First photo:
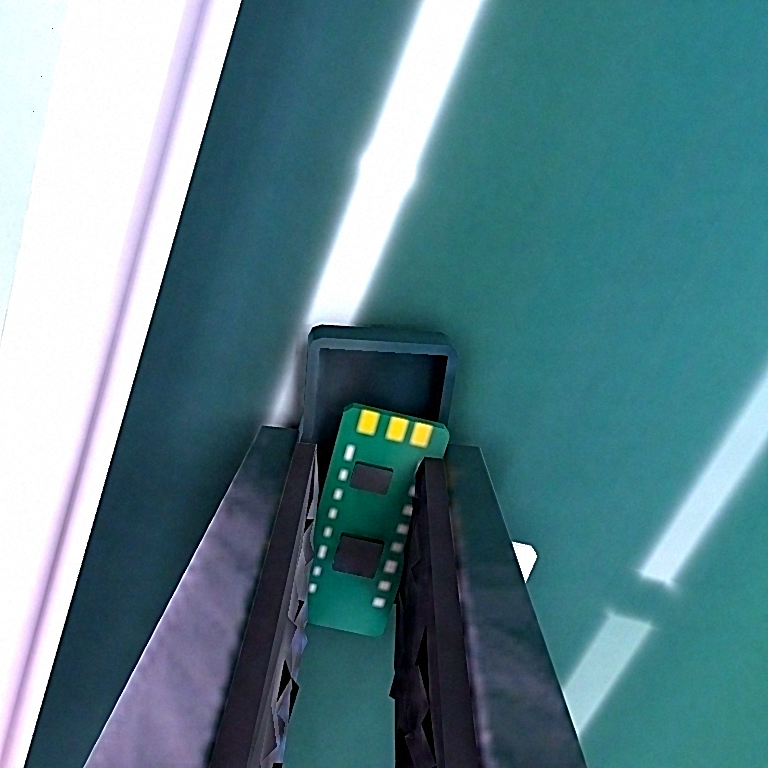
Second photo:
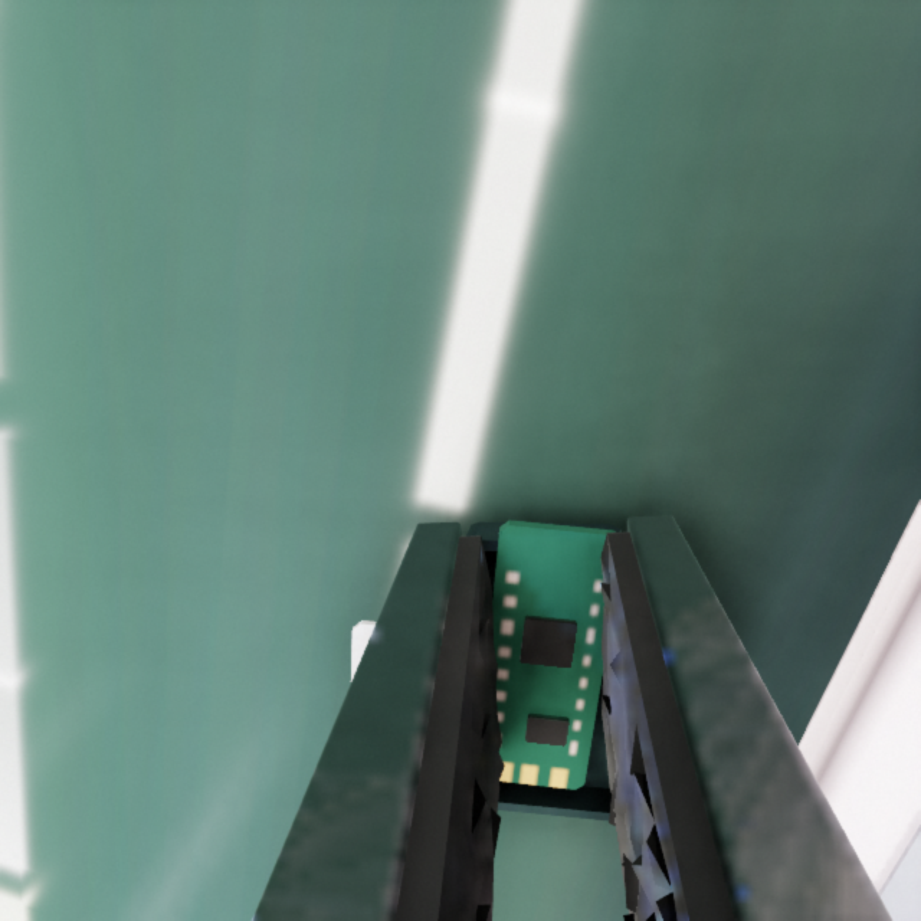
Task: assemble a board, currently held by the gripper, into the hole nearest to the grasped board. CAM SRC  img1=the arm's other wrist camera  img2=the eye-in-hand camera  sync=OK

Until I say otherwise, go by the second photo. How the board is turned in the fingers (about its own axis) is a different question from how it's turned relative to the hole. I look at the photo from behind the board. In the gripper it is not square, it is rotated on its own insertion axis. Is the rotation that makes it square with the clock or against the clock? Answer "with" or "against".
against

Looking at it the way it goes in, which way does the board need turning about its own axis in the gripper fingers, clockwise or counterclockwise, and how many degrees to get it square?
8° counterclockwise

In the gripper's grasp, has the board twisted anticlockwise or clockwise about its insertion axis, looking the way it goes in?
Clockwise

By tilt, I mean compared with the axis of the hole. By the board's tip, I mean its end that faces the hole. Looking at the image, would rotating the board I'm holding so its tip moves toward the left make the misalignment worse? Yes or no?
Yes

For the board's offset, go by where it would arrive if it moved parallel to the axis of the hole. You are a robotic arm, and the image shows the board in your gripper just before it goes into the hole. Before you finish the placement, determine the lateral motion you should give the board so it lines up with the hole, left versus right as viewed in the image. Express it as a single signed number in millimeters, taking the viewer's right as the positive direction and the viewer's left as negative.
+0.7 mm

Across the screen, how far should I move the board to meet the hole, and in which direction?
0.7 mm to the right

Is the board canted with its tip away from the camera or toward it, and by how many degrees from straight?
Tip away from the camera, 3°

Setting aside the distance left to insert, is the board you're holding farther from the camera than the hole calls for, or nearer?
Nearer

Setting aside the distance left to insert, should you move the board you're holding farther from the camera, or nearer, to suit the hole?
Farther
